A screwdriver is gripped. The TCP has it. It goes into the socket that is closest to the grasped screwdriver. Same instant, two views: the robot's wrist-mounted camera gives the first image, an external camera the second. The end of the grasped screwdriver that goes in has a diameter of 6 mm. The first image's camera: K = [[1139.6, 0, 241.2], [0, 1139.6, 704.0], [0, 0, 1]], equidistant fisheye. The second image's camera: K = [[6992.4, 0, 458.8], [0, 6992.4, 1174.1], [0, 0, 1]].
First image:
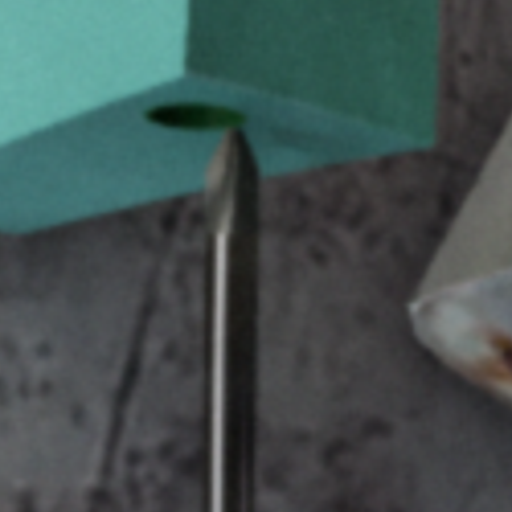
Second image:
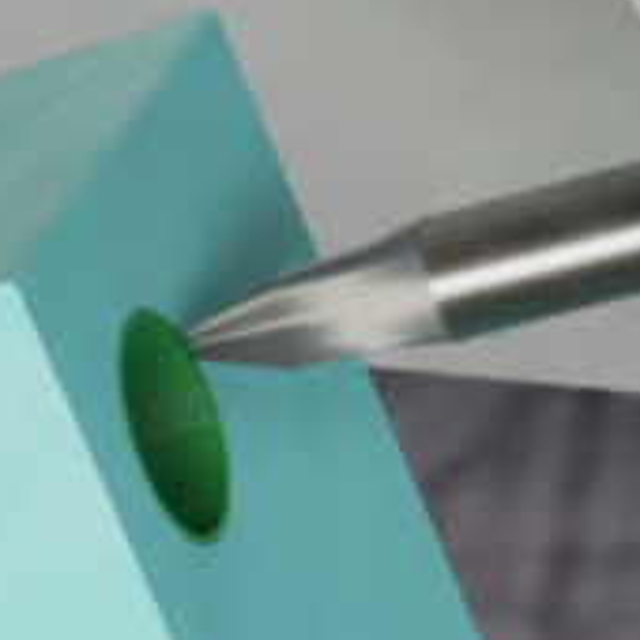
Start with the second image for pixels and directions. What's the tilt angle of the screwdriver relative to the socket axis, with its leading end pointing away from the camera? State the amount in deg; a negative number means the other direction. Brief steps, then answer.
If it were straight, the screwdriver would be seen about 69° from end-on
It's seen about 75° from end-on
Its back end leans 75 - 69 = 6° farther from the camera, so its leading end points closer to the camera
=> -6
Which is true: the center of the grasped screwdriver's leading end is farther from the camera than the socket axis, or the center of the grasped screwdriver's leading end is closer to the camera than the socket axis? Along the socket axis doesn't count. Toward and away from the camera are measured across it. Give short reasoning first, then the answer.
The second image: leading end at (195, 344), socket at (175, 426)
The first image: leading end at (234, 128), socket at (195, 117)
Let g be the gap along the axis, d the offset away from the second image's camera, and s the offset downward in the second image
s ≈ -3.3 mm
In the second image it looks 2.0 mm out along the axis: 0.93 g + 0.37 d = 2.0
In the first image it looks 4.2 mm across the axis (right is positive): 0.6 d - 0.8 s = 4.2
Solving: g = 1.1 mm, d = 2.6 mm
=> Farther
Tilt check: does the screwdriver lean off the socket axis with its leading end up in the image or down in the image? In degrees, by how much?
2° up
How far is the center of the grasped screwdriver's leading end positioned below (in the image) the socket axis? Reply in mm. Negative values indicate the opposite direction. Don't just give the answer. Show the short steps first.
Leading end at (195, 344), socket at (175, 426)
Gap along the axis ≈ 1.1 mm
Pushed straight in, it lands at (174, 350)
Its miss has a component of 72.6 px up in the image
Scale that way ≈ 22.18 px/mm
Offset = 72.6 / 22.18 = 3.3 mm
=> -3.3
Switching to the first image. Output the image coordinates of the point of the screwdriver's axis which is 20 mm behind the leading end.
(231, 307)
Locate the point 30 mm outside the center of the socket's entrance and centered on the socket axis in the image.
(182, 386)
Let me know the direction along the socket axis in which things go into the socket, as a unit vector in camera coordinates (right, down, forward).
[0.04, -0.97, -0.24]
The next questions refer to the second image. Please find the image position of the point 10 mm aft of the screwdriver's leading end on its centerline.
(402, 289)
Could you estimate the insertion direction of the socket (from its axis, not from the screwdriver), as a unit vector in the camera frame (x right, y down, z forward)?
[-0.90, 0.23, 0.36]
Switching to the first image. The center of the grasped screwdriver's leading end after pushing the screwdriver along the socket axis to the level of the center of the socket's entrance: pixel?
(234, 119)
